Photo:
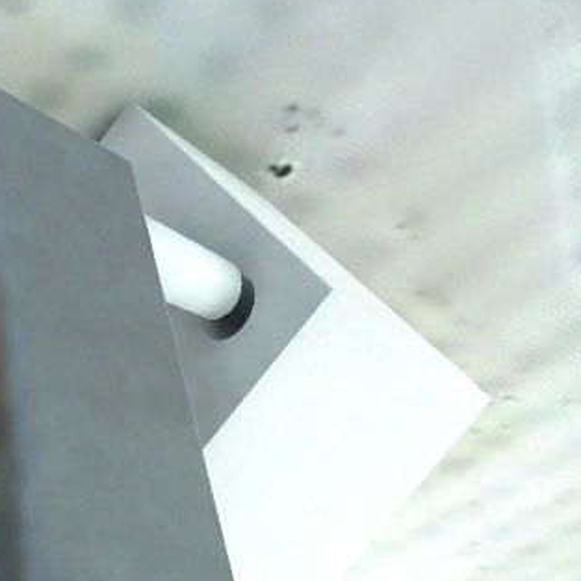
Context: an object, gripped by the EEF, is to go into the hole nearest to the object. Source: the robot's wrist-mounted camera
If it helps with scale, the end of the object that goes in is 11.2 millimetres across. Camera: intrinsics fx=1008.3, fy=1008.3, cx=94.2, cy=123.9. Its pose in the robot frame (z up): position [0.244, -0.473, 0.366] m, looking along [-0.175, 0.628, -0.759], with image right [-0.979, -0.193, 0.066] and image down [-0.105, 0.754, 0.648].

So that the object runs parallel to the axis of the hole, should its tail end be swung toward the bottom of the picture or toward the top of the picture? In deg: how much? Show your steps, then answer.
Leading end at (224, 292)
10 mm back along its center line: (181, 272)
If it were straight, that would be at (183, 267)
The difference has a component of 5.7 px toward the bottom of the picture
At about 6.19 px/mm, that's 5.7 / 6.19 = 0.9 mm
Its tail end leans asin(0.9 / 10) = 5° that way, so its leading end points toward the top of the picture
Final answer: Up, 5°
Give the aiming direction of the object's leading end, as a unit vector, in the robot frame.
[-0.88, 0.48, -0.06]
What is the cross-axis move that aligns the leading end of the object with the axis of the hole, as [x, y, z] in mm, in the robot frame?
[0.1, 0.2, 2.6]
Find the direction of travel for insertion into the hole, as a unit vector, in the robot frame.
[-0.84, 0.54, 0.00]
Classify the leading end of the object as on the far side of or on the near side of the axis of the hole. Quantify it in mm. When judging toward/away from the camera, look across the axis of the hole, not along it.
Far side, 2.0 mm
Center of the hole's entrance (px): (226, 306)
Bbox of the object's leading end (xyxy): [202, 264, 246, 321]
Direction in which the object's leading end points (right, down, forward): [0.76, 0.42, 0.50]
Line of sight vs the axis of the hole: 49°
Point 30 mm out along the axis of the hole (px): (96, 225)
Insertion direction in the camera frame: [0.72, 0.50, 0.49]
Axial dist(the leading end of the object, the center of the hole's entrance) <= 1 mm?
Yes
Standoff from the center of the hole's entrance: 0.3 mm
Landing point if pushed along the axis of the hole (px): (225, 293)
